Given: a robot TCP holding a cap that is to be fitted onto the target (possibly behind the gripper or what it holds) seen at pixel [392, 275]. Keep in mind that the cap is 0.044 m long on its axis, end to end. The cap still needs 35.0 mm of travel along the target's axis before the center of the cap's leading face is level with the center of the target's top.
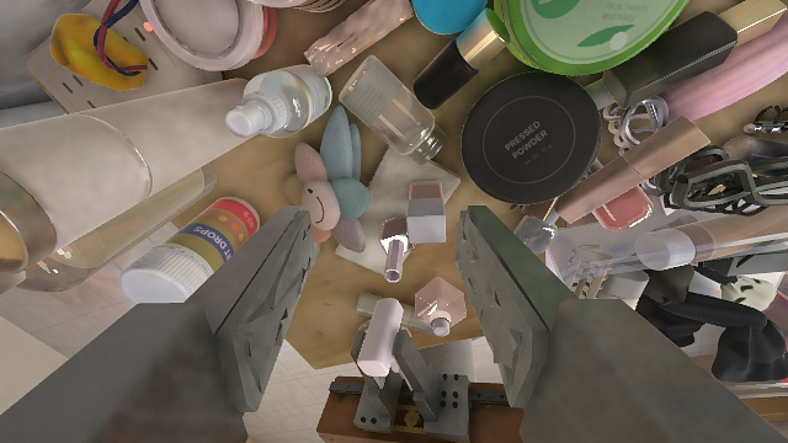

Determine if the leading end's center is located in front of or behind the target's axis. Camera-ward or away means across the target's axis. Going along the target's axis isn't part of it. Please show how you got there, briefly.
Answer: Leading end at (390, 306), target at (392, 275)
Gap along the axis ≈ 35.0 mm
Pushed straight on, it lands at (394, 271)
Its miss has a component of 5.1 px toward the viewer
Scale that way ≈ 0.96 px/mm
Offset = 5.1 / 0.96 = 5.3 mm
Final answer: in front
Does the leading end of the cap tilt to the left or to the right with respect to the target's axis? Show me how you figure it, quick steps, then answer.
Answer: Leading end at (390, 306)
30 mm back along its center line: (378, 346)
If it were straight, that would be at (385, 346)
The difference has a component of 6.6 px to the left
At about 1.71 px/mm, that's 6.6 / 1.71 = 3.9 mm
Its tail end leans asin(3.9 / 30) = 7° that way, so its leading end points to the right
Final answer: right
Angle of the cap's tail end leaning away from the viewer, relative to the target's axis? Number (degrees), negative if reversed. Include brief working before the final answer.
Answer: If it were straight, the cap would be seen about 49° from end-on
It's seen about 53° from end-on
Its tail end leans 53 - 49 = 4° away from the viewer, so its leading end points toward the viewer
Final answer: +4
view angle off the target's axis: 43°
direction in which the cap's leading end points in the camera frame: [0.22, -0.56, 0.80]
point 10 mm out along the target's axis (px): (391, 285)
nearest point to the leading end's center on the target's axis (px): (388, 311)
